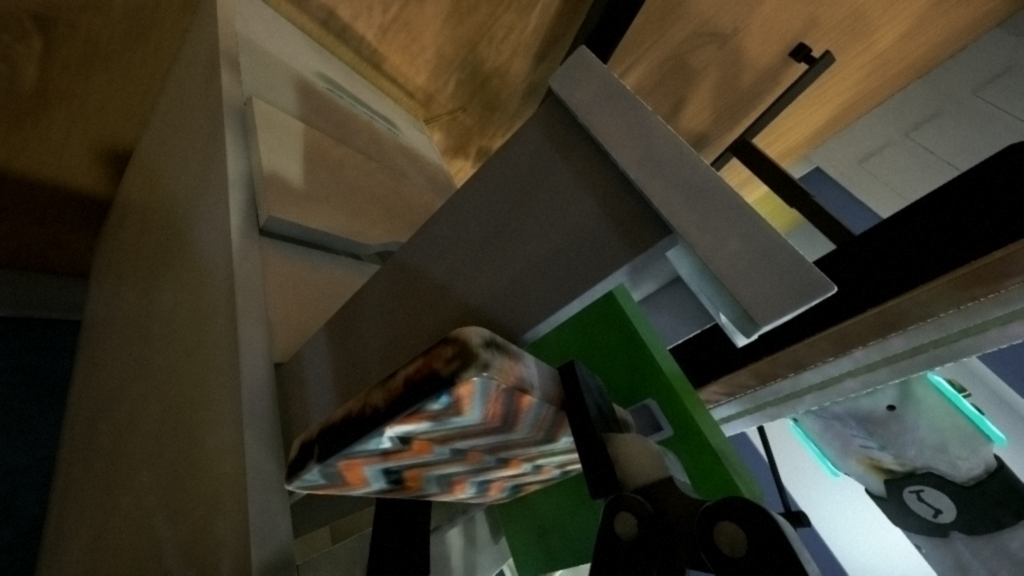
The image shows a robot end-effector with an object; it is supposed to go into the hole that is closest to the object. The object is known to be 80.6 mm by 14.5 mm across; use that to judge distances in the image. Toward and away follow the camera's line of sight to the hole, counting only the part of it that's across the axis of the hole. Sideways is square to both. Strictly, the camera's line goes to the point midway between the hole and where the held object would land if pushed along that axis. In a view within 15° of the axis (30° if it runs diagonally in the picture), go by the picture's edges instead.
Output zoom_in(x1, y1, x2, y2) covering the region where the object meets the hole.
zoom_in(320, 86, 810, 576)
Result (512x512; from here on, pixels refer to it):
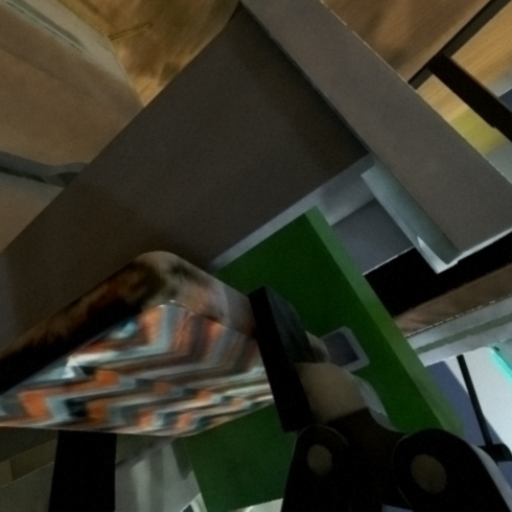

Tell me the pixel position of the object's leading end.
[253, 391]

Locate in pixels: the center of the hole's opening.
[281, 378]

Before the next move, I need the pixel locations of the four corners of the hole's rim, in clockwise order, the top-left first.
[218, 388], [341, 329], [363, 365], [231, 419]

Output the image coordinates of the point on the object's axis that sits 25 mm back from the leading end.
[222, 384]

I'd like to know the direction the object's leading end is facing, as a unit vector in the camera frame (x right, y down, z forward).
[0.60, 0.46, 0.65]

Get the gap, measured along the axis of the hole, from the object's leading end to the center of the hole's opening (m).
0.0285

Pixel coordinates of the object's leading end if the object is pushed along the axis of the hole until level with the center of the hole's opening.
[281, 374]

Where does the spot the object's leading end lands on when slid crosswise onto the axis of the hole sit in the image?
[253, 395]

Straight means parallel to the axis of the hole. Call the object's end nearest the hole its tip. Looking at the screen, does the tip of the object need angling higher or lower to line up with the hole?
Higher

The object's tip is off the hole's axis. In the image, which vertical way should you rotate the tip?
Up
